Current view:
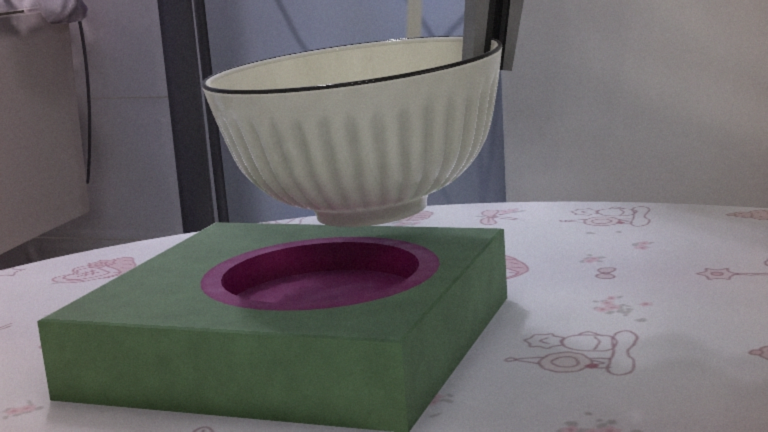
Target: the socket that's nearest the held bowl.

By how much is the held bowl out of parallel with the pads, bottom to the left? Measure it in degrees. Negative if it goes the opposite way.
-15
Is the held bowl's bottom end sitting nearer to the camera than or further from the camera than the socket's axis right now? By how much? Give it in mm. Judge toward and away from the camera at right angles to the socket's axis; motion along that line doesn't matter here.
24 mm further
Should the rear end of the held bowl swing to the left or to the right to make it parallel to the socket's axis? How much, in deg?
3° right
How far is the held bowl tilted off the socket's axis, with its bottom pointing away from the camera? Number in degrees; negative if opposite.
1
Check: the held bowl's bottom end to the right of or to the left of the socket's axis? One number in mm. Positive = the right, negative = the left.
23
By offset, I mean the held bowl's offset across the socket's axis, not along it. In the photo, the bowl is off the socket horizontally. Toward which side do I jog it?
The left side
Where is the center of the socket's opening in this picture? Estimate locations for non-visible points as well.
[320, 269]
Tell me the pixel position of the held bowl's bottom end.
[371, 210]
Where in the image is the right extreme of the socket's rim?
[418, 261]
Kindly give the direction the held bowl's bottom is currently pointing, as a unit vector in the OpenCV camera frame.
[0.13, 0.96, 0.26]
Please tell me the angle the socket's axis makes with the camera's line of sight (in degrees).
73
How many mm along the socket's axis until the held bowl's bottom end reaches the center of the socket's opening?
17 mm
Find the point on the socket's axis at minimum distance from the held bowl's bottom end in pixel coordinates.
[316, 229]
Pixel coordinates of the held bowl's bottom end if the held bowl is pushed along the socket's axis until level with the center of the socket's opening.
[374, 248]
